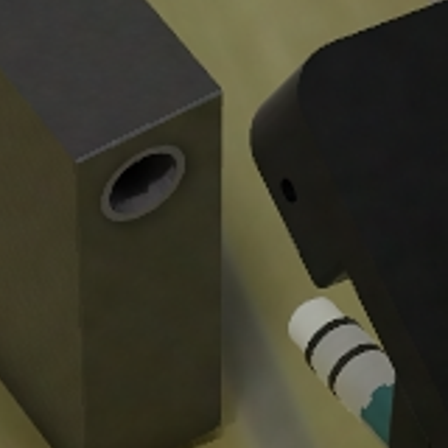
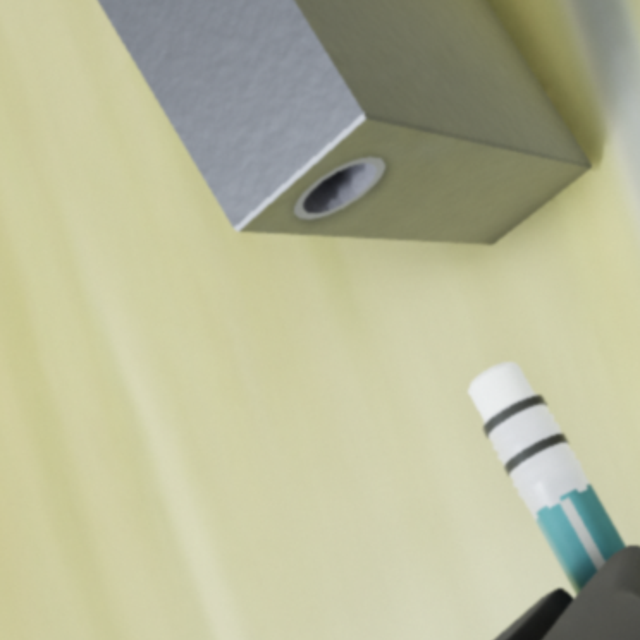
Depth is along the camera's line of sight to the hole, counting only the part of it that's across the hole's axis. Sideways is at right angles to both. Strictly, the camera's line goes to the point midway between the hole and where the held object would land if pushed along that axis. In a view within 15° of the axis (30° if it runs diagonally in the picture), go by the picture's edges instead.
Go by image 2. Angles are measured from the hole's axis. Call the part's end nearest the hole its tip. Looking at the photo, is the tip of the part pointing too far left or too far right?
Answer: It's pointing too far right.

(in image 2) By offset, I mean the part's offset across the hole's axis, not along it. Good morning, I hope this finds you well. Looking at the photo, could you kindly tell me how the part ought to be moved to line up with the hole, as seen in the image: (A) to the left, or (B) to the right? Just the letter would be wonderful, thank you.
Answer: A

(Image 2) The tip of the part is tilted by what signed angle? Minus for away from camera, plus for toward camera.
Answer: -4°

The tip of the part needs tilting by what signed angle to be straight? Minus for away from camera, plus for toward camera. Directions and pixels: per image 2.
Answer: +4°

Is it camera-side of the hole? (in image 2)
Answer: Yes.
